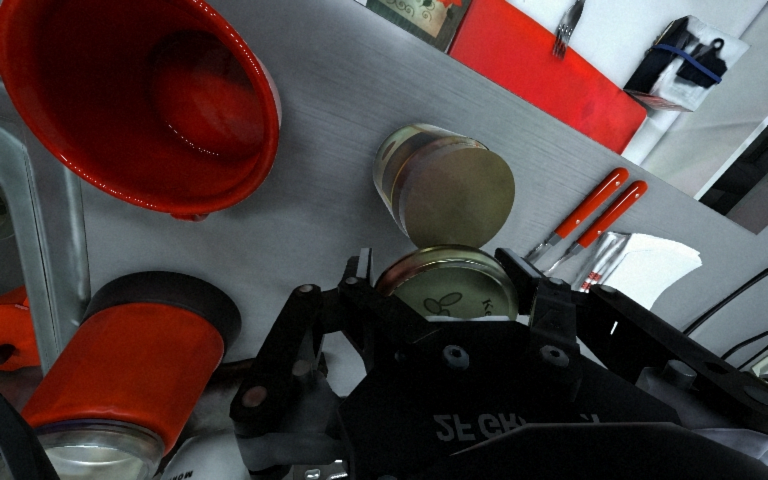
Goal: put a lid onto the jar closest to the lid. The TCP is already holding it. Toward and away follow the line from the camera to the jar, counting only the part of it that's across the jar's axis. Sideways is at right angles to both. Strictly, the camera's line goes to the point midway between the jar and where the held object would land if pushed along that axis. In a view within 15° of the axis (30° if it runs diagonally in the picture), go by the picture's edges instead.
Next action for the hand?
Tilt the lid's rear end 8° to the right and 8° away from the viewer, pivoting on its leading end. Move the lid 41.4 mm to the right and 18.8 mm toward the viewer. Then guide it straight on.

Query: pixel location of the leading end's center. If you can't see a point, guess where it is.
x=440, y=304

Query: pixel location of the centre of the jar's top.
x=461, y=208

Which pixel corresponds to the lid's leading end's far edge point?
x=473, y=342

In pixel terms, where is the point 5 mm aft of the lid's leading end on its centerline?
x=442, y=311

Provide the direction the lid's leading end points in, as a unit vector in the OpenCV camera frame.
[-0.02, -0.48, 0.87]

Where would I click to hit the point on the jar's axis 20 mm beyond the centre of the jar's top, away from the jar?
x=479, y=224

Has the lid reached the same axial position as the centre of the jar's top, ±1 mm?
No

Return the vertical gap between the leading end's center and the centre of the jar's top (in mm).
31.0

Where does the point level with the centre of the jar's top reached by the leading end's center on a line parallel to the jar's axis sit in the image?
x=420, y=270

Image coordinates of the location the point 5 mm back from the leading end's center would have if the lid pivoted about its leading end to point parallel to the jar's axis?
x=444, y=311
